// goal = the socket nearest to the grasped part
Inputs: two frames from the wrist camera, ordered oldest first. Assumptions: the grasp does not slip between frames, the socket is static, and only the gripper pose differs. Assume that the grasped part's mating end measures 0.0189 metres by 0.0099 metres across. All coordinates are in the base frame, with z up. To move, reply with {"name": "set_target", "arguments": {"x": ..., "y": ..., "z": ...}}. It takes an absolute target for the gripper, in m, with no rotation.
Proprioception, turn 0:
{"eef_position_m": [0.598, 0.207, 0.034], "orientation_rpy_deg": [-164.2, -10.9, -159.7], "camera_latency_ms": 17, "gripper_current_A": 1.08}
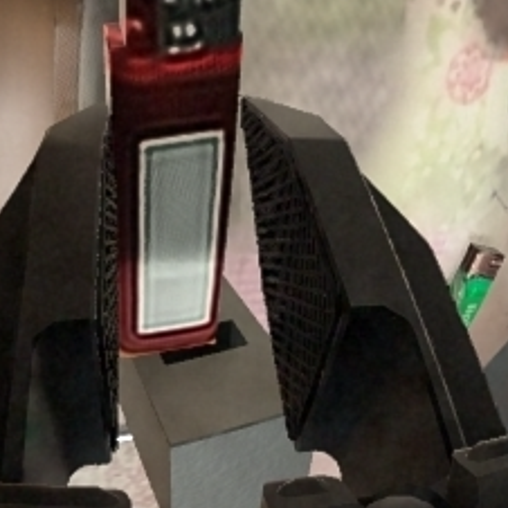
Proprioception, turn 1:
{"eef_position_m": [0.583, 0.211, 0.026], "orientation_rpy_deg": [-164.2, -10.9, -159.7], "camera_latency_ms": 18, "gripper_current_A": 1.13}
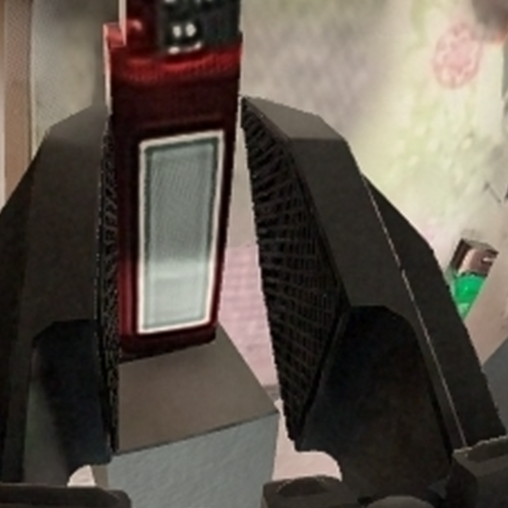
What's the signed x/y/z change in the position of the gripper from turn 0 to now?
[-0.015, 0.004, -0.008]
